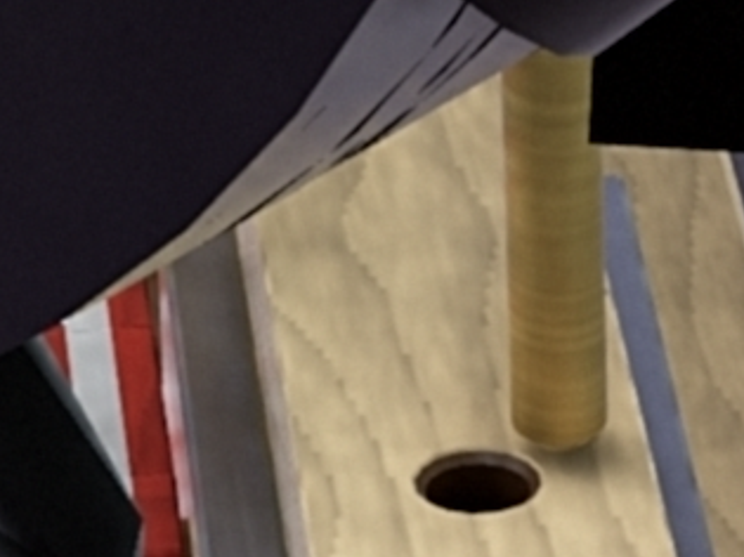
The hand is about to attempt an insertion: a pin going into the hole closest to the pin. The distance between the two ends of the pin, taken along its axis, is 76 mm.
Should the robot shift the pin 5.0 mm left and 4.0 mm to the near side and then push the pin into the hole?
Not yet. Tilt the pin's upper end 6 deg to the far side, pivoting on its bottom. Then make that move, and slide it straight in.
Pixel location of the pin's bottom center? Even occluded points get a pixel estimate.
x=559, y=435
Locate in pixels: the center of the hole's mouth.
x=477, y=479
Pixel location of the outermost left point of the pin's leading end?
x=510, y=436
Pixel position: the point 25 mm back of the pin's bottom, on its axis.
x=551, y=98
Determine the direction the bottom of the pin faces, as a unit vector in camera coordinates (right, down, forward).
[0.07, 0.80, 0.60]
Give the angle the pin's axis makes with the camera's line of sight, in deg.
53 deg
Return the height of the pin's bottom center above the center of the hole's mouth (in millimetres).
0.8 mm
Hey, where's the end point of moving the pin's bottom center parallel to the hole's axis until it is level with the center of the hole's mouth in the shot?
x=559, y=445
